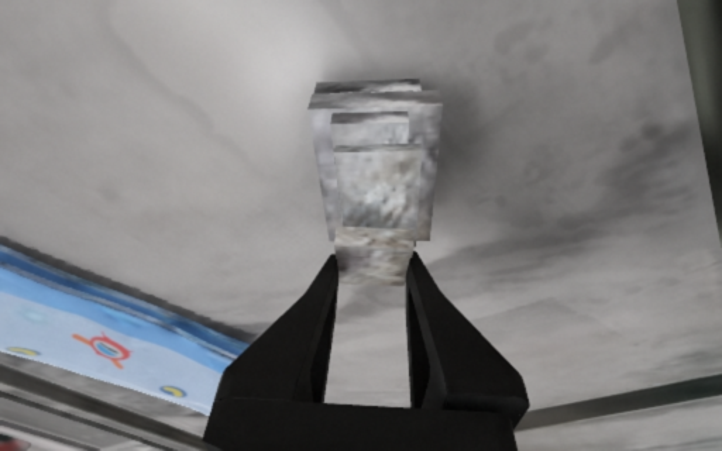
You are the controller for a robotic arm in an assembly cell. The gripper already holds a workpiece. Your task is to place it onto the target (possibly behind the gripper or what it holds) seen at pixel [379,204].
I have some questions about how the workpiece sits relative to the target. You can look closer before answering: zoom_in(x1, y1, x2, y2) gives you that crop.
zoom_in(310, 100, 530, 320)
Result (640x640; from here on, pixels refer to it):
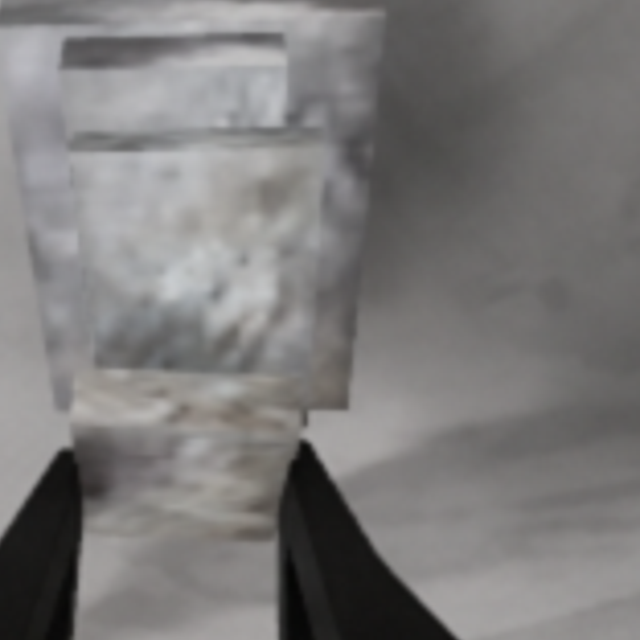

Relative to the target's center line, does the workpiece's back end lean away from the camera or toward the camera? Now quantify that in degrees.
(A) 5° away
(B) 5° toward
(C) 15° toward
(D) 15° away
D

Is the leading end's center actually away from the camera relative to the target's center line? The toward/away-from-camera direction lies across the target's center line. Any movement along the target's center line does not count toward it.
yes

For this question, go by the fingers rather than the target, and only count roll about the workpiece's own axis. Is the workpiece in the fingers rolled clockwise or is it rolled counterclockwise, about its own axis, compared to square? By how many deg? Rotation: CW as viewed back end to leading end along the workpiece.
0°

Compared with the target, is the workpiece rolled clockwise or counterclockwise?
clockwise

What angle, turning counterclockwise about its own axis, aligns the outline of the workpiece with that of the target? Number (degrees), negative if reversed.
4
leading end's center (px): (183, 436)
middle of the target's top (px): (200, 304)
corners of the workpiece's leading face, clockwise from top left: (75, 367), (300, 377), (272, 493), (86, 484)
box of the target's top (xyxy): [68, 146, 326, 429]
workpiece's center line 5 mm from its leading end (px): (182, 467)
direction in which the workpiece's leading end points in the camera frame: [0.05, -0.87, 0.50]
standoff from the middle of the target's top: 10 mm
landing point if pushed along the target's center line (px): (184, 389)
